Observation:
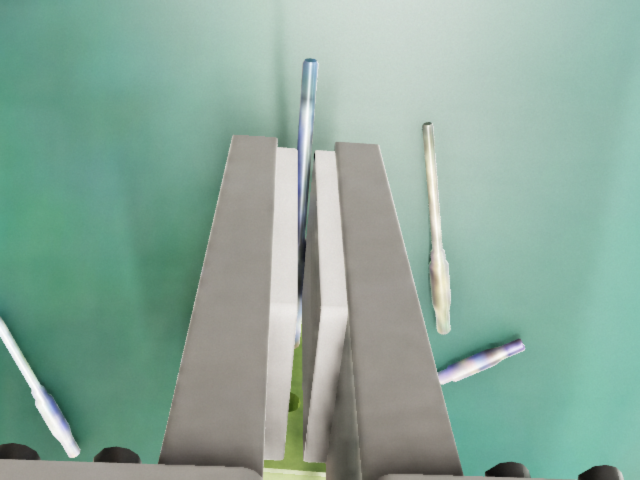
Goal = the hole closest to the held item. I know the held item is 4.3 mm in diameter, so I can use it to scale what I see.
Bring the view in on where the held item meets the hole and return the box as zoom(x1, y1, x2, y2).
zoom(200, 200, 480, 480)
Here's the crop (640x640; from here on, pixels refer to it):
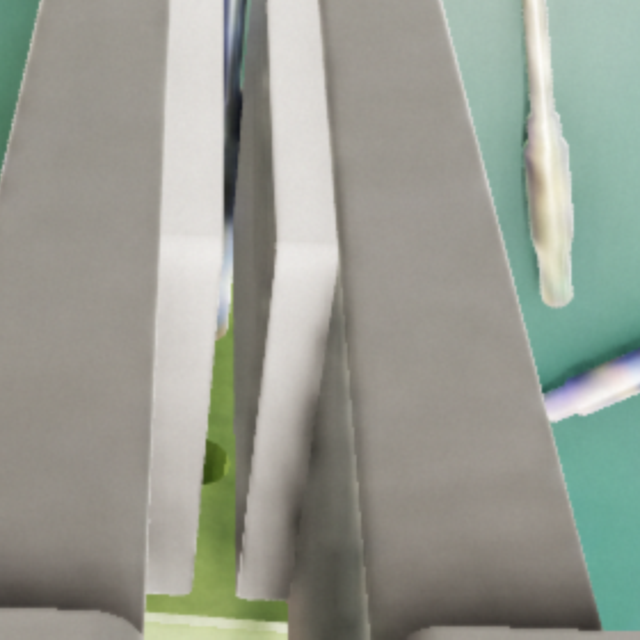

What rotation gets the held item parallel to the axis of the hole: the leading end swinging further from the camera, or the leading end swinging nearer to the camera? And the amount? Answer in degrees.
nearer, 3°

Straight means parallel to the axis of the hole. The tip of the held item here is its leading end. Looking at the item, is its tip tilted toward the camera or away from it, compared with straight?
away

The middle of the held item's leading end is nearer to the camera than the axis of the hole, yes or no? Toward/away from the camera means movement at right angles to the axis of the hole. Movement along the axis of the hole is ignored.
no

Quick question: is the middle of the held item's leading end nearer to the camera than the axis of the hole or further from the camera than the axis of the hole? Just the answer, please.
further

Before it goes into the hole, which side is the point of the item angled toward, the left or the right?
It's angled toward the right.

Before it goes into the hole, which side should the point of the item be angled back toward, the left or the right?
It should be angled back toward the left.

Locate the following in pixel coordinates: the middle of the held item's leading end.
[206, 331]

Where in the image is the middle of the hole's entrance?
[196, 460]

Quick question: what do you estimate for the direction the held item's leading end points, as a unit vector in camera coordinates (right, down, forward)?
[-0.08, 0.85, 0.52]

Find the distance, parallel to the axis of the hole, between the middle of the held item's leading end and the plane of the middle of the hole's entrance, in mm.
11 mm

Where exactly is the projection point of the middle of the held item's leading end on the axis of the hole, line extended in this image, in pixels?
[214, 347]

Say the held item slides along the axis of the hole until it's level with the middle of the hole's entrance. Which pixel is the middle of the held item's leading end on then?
[189, 443]
